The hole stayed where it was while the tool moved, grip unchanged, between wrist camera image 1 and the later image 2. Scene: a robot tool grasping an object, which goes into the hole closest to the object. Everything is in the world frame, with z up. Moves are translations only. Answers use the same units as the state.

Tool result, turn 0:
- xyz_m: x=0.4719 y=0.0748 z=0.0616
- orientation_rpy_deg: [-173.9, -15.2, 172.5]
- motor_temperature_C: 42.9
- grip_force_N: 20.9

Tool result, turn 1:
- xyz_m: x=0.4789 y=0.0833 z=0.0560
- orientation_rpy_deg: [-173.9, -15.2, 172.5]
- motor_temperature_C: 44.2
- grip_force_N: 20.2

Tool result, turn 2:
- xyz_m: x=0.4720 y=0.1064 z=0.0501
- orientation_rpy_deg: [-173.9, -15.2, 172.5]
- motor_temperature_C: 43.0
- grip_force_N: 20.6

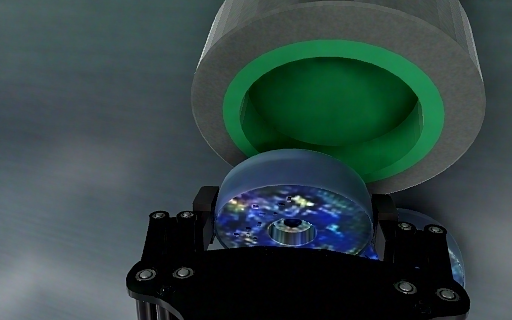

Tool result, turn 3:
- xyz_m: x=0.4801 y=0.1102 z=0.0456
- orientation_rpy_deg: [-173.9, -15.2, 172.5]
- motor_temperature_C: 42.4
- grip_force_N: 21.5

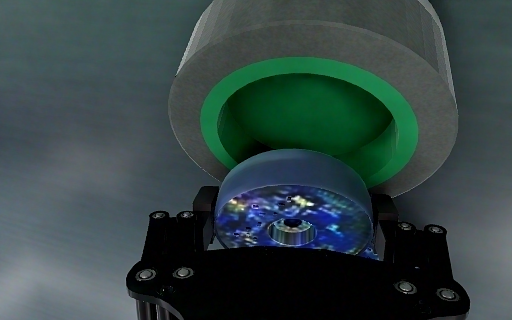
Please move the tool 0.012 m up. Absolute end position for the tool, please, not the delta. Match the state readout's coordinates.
x=0.4801 y=0.1102 z=0.0576
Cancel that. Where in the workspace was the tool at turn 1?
x=0.4789 y=0.0833 z=0.0560
